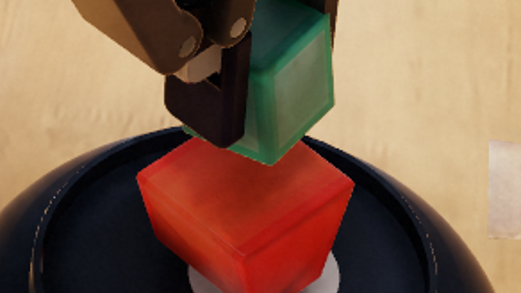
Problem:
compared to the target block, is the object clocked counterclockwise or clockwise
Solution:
counterclockwise
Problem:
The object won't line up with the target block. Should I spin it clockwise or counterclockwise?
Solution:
Spin it 10° clockwise.
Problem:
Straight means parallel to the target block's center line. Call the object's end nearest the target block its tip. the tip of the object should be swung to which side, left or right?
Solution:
left
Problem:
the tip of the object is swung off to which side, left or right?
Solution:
right
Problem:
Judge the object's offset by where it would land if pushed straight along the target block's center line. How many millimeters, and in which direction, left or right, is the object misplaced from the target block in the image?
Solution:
1.8 mm, right
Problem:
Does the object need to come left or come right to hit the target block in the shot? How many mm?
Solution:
Left, 1.8 mm
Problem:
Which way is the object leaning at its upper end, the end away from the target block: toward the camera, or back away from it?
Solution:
Back away from it
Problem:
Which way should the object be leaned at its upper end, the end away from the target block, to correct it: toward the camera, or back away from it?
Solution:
Toward the camera
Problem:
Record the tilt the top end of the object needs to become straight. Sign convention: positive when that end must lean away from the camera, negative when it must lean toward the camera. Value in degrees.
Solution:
-6°
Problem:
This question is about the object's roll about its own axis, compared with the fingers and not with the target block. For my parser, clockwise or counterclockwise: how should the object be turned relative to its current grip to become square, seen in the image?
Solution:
clockwise
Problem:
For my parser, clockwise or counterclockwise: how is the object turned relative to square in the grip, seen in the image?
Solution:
counterclockwise
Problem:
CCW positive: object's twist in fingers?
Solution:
+8°
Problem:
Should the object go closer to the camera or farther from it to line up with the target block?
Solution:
Closer
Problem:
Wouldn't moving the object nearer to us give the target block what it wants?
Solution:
Yes
